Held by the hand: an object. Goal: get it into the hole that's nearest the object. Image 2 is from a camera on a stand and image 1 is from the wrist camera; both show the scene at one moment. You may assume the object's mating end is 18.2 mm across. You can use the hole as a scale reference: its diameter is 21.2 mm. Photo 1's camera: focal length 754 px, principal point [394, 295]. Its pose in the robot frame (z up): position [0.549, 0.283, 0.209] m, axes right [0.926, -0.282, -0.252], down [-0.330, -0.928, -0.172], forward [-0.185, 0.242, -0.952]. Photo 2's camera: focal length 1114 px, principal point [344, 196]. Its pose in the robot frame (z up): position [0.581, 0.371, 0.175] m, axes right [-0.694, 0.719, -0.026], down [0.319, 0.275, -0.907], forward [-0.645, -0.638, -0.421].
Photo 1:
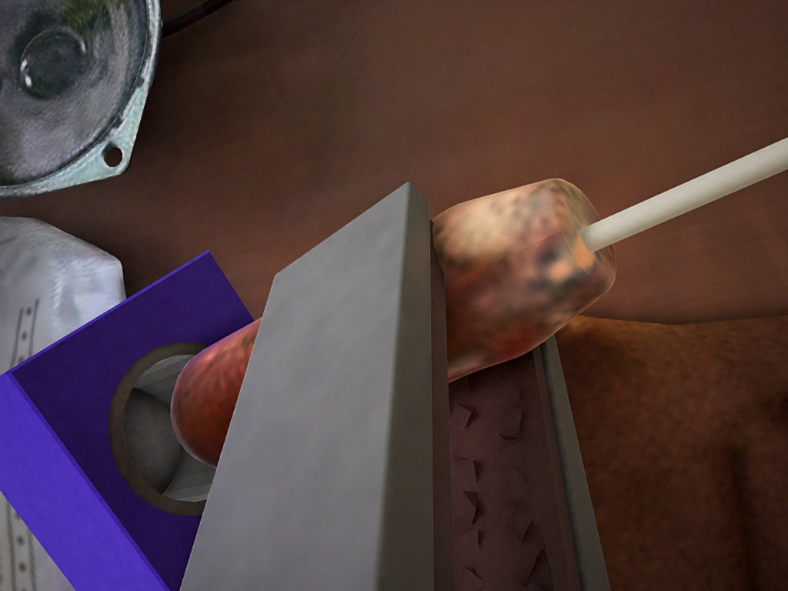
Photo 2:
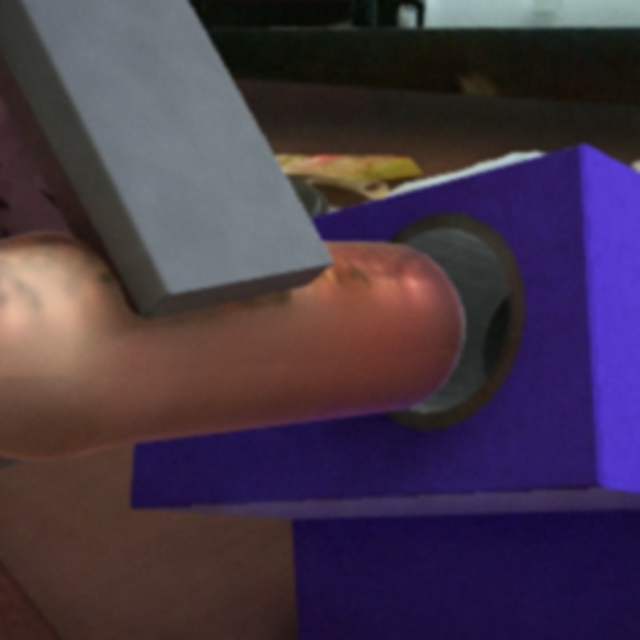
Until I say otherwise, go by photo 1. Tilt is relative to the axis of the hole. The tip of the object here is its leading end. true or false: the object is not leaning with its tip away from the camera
true

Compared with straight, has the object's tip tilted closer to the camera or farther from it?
Closer to the camera.

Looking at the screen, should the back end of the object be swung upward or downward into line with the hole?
downward

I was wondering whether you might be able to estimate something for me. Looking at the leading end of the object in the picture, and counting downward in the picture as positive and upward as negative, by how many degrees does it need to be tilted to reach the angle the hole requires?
-6°

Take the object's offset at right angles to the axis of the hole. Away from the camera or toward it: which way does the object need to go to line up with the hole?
toward
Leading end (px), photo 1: [204, 421]
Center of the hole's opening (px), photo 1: [193, 426]
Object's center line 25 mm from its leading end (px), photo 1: [325, 363]
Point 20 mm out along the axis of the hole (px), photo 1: [269, 402]
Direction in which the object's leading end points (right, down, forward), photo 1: [-0.76, 0.39, 0.53]
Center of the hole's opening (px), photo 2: [432, 318]
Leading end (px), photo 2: [422, 323]
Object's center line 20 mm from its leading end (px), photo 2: [305, 332]
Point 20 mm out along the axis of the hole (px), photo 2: [312, 284]
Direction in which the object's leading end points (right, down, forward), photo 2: [0.64, 0.04, 0.77]
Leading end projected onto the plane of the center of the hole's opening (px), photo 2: [431, 326]
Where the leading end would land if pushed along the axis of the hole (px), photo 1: [198, 423]
